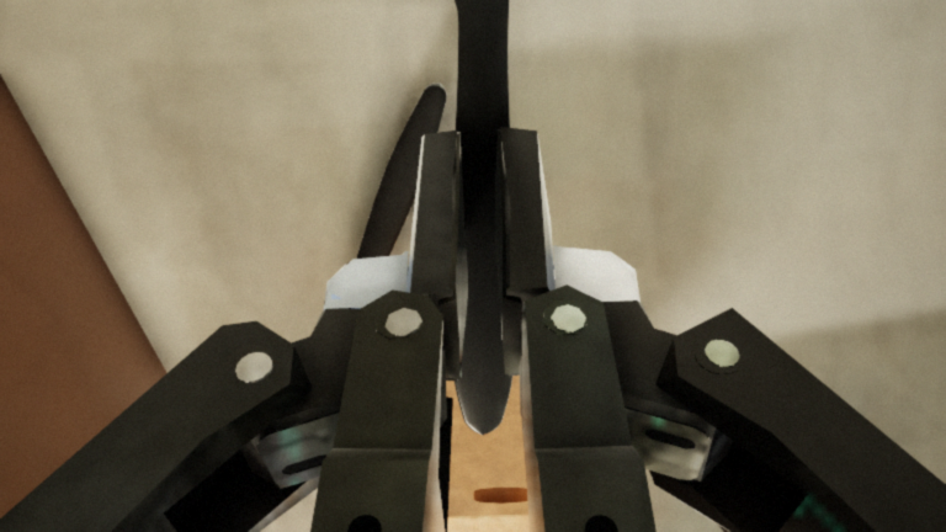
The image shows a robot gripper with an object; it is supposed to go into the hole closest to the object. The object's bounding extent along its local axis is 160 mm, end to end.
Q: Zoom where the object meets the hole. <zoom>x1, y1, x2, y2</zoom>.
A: <zoom>360, 192, 700, 532</zoom>
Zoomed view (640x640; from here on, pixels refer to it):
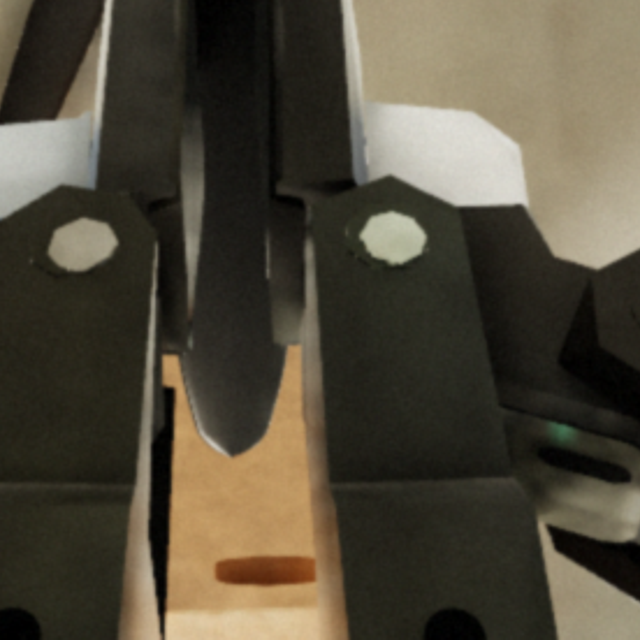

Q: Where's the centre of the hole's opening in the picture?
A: (270, 570)

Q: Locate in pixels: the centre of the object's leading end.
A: (232, 449)

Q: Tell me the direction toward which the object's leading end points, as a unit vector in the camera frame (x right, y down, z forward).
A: [0.02, 0.84, 0.55]

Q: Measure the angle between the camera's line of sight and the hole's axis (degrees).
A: 41 deg

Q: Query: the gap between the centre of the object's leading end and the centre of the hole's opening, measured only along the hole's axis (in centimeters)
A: 3.05 cm

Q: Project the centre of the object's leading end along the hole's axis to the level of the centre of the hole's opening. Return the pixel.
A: (239, 620)

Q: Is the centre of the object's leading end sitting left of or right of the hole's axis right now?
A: left

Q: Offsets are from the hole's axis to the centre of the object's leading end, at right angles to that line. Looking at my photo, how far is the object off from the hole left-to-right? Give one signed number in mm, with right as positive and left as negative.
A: -4.3 mm

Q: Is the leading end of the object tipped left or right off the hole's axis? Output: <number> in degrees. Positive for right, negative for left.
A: -1

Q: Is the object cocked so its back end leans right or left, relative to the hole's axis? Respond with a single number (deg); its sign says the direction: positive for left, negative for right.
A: -1

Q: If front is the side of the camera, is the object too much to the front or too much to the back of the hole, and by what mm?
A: Too much to the front, 8.0 mm.
